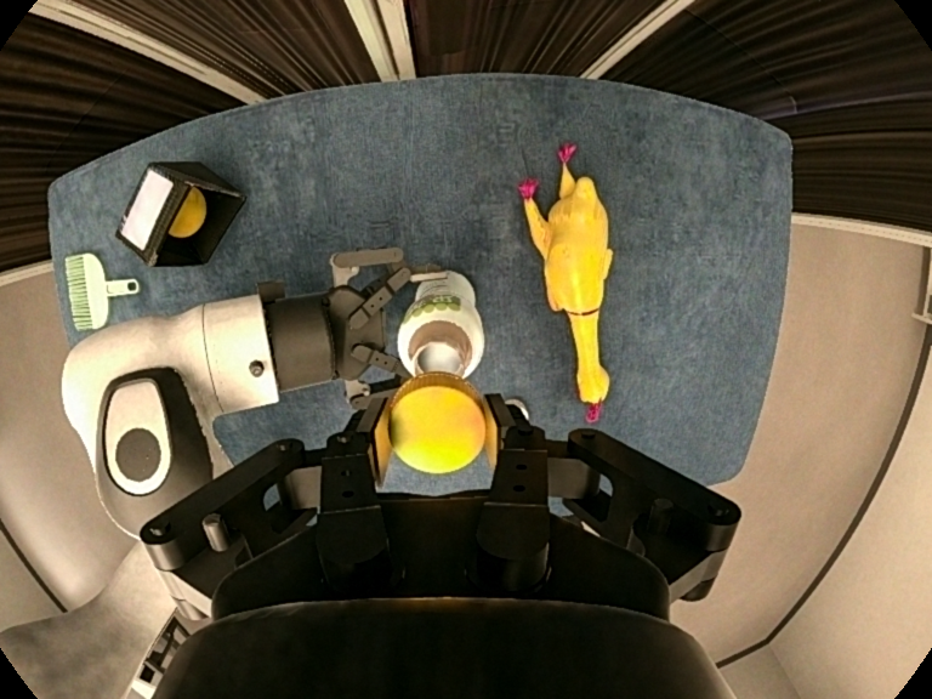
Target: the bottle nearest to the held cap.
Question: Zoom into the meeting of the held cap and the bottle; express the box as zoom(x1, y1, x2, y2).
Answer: zoom(300, 260, 560, 520)
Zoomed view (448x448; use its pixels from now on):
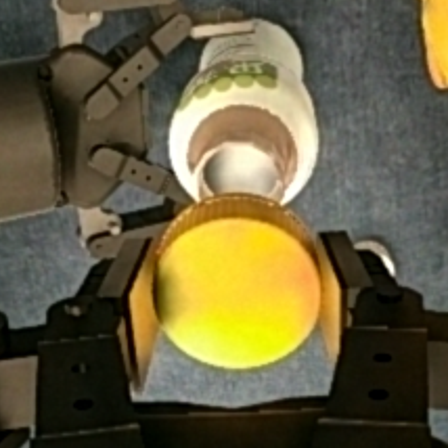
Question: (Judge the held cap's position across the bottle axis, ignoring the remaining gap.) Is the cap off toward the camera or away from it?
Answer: toward
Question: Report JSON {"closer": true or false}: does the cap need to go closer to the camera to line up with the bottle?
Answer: {"closer": false}
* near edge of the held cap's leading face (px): (240, 191)
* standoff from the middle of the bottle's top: 75.8 mm
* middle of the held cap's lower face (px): (237, 266)
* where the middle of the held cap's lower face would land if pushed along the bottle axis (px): (241, 162)
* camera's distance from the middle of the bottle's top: 23.5 cm
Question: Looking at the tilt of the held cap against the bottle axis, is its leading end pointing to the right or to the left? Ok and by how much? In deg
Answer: 0.4° left
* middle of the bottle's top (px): (239, 185)
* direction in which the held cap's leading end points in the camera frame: [-0.06, -0.27, 0.96]
